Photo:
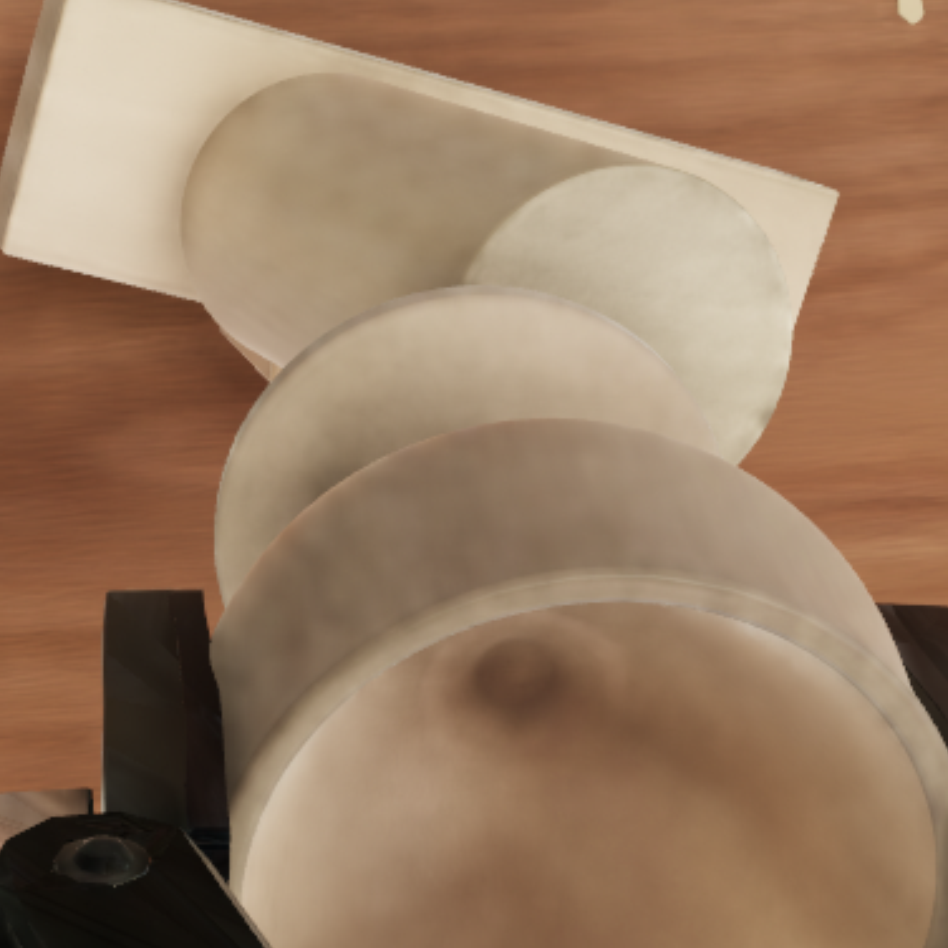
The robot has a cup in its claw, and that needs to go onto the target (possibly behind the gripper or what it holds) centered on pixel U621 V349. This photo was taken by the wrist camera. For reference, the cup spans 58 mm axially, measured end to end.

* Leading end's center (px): (466, 520)
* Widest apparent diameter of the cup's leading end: 506 px
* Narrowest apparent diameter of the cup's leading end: 452 px
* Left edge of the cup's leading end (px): (214, 517)
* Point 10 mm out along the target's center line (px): (666, 376)
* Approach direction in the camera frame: [-0.22, -0.30, 0.93]
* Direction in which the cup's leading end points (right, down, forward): [-0.04, -0.44, 0.90]
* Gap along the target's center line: 8.0 mm
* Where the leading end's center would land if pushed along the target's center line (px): (437, 493)

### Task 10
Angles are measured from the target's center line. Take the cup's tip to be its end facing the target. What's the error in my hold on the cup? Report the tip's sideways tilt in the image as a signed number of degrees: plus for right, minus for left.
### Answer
10°

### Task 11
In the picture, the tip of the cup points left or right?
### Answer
right

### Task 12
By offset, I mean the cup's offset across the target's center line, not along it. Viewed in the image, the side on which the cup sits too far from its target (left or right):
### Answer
Left

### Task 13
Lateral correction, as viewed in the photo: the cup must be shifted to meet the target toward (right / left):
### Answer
Right

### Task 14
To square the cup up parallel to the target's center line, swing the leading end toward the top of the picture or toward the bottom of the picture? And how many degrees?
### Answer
Down, 8°

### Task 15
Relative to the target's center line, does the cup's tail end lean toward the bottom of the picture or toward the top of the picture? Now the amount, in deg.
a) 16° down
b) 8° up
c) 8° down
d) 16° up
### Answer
c

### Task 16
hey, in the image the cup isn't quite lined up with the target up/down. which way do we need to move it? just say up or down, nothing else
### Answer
up

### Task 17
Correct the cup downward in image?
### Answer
No
